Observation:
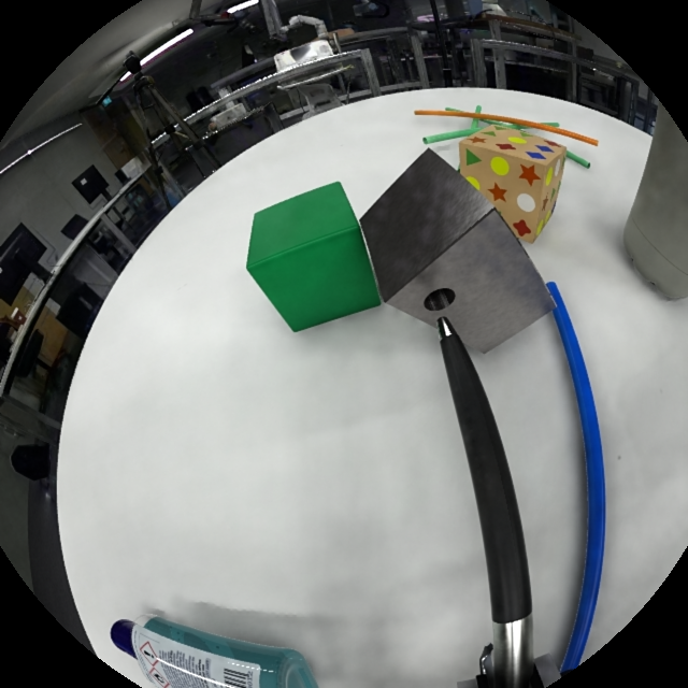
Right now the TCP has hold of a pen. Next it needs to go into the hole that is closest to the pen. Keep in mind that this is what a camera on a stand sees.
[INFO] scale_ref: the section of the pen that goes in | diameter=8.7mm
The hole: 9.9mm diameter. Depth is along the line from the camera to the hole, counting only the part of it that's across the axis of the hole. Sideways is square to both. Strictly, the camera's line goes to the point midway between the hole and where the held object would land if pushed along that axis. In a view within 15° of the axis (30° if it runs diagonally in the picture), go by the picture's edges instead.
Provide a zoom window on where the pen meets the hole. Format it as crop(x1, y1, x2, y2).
crop(350, 270, 510, 430)
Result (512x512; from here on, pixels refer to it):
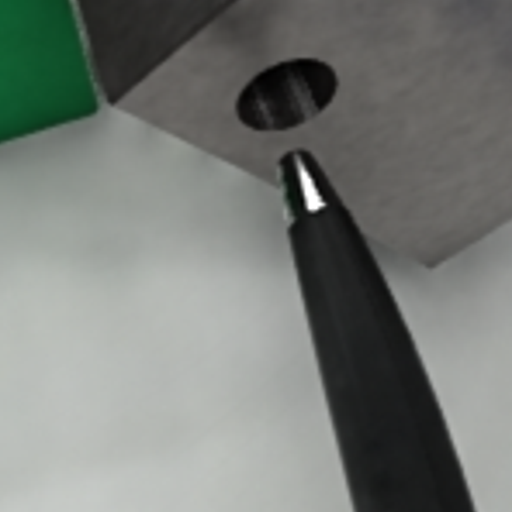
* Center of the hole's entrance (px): (287,96)
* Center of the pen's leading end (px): (293,158)
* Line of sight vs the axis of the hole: 53.5°
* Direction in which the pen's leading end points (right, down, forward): [-0.11, -0.82, 0.56]
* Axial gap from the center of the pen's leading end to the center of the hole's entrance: 7 mm
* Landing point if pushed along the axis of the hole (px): (269,99)
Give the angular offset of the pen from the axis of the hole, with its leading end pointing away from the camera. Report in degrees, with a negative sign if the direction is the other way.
+0.9
